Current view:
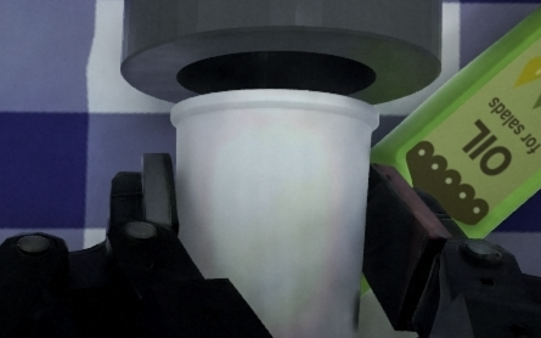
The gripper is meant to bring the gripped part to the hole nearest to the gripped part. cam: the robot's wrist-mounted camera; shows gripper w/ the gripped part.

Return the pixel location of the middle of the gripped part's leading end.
(272, 114)
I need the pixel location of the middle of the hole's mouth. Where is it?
(273, 80)
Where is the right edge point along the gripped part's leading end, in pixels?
(378, 116)
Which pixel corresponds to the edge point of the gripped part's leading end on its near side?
(272, 88)
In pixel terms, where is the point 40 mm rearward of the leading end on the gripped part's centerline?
(264, 292)
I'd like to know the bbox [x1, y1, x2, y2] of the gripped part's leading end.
[171, 88, 378, 134]
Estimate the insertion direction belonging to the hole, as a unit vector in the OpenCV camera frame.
[0.05, -0.99, 0.10]
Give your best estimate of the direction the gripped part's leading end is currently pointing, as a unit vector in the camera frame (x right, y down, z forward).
[0.06, -0.99, 0.11]
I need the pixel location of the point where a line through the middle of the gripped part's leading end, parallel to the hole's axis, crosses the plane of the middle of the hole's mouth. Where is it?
(273, 71)
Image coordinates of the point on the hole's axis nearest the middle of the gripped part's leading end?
(271, 121)
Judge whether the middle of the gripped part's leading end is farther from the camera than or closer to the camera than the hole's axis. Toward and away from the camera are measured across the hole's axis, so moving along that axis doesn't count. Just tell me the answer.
Closer
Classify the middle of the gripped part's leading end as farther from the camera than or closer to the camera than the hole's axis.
Closer
